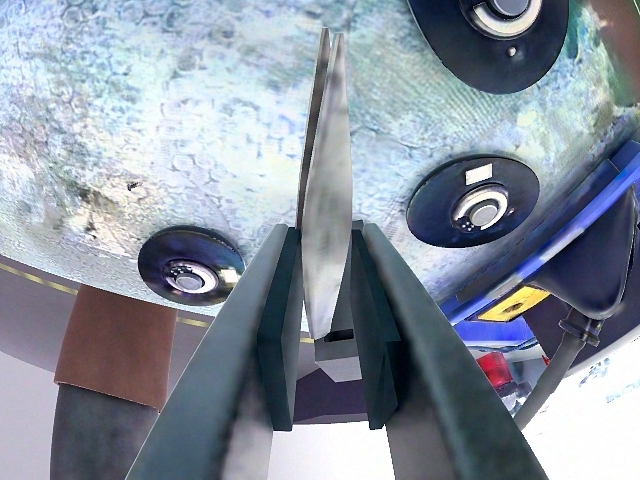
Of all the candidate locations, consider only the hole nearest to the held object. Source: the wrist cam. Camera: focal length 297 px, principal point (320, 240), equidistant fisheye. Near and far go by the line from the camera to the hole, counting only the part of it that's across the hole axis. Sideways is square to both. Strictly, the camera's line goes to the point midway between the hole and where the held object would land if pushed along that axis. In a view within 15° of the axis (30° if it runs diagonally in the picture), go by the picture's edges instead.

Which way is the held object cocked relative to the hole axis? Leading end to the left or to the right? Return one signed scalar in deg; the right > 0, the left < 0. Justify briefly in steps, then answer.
Leading end at (319, 335)
50 mm back along its center line: (321, 281)
If it were straight, that would be at (282, 282)
The difference has a component of 34.1 px to the right
At about 3.16 px/mm, that's 34.1 / 3.16 = 10.8 mm
Its tail end leans asin(10.8 / 50) = 12° that way, so its leading end points to the left
So: -12

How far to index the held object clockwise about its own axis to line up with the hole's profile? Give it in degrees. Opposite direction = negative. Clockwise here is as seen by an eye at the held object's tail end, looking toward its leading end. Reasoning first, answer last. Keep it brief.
Across its leading end, its midline runs from (312, 338) to (327, 332)
Matched to the hole, that would run from (311, 335) to (327, 335)
So it's rolled about 20° anticlockwise
So: 20

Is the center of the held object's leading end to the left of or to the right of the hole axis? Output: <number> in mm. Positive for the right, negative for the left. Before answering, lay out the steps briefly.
Leading end at (319, 335), hole at (338, 335)
Gap along the axis ≈ 2.6 mm
Pushed straight in, it lands at (321, 337)
Its miss has a component of 15.8 px to the left
Scale that way ≈ 2.15 px/mm
Offset = 15.8 / 2.15 = 7.3 mm
So: -7.3

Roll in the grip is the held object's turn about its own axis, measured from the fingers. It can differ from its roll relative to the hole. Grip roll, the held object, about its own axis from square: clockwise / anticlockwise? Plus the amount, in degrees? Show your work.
Across its leading end, its midline runs from (312, 338) to (327, 332)
Square in the fingers, that would run from (311, 335) to (327, 335)
So it's rolled about 23° anticlockwise
So: Anticlockwise, 23°

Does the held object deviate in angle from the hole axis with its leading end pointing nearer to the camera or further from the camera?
Further

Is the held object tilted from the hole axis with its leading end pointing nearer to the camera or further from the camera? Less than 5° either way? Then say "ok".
Further

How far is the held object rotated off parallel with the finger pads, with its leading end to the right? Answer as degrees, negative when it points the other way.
-1
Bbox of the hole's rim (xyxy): [323, 328, 354, 342]
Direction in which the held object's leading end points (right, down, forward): [-0.02, 0.62, 0.78]
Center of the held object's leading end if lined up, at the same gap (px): (337, 333)
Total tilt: 14°
